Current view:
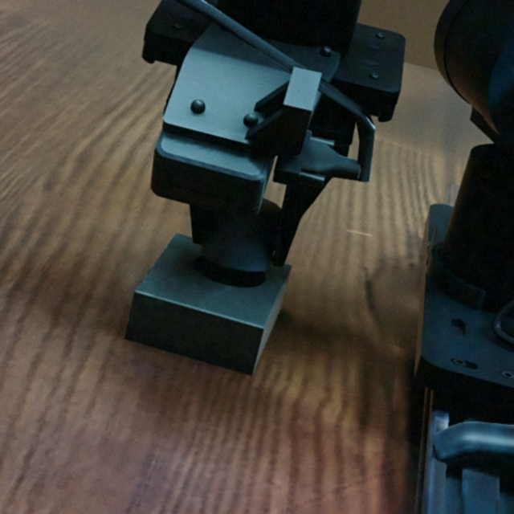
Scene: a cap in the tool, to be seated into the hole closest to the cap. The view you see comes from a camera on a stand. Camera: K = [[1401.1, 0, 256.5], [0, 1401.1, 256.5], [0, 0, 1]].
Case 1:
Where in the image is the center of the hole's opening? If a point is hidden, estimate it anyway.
(229, 270)
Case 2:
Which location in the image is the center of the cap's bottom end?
(235, 258)
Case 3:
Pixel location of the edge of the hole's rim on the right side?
(266, 279)
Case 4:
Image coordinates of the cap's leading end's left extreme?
(199, 249)
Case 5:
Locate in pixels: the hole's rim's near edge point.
(226, 285)
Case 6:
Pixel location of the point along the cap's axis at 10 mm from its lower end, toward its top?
(240, 236)
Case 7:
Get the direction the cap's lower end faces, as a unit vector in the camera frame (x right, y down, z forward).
[-0.22, 0.93, 0.29]
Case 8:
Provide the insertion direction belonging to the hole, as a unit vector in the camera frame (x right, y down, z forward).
[-0.22, 0.90, 0.37]
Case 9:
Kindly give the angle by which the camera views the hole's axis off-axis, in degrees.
67
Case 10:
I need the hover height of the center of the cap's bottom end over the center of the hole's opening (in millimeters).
5.7
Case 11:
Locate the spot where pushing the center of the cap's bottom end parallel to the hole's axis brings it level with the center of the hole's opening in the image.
(232, 269)
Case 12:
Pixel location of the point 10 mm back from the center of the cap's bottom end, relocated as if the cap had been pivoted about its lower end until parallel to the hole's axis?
(240, 237)
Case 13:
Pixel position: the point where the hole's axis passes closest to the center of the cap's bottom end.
(232, 259)
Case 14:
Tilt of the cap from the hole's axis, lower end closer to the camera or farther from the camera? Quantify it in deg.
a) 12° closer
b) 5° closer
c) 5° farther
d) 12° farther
b
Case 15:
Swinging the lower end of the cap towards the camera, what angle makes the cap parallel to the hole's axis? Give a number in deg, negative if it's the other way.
-5
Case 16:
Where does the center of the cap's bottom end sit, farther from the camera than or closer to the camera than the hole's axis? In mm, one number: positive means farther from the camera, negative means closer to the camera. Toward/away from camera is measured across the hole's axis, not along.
1.9
